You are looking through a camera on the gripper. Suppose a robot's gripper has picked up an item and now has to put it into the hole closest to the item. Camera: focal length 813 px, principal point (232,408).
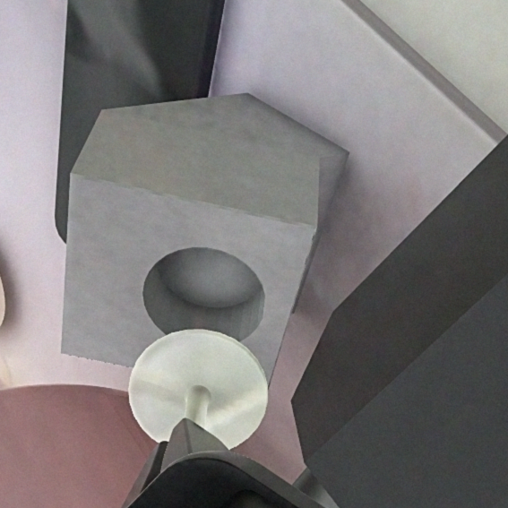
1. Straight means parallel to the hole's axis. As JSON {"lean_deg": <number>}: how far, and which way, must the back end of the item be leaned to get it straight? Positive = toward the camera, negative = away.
{"lean_deg": -15}
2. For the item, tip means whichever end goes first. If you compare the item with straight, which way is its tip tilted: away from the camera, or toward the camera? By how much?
Away from the camera, 15 degrees
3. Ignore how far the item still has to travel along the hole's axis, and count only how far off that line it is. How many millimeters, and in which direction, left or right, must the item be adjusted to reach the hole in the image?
3.2 mm, left
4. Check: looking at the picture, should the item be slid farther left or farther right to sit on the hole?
Farther left
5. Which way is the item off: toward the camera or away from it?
Toward the camera, 0.8 mm.
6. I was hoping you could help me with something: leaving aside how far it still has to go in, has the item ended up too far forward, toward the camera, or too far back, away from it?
forward
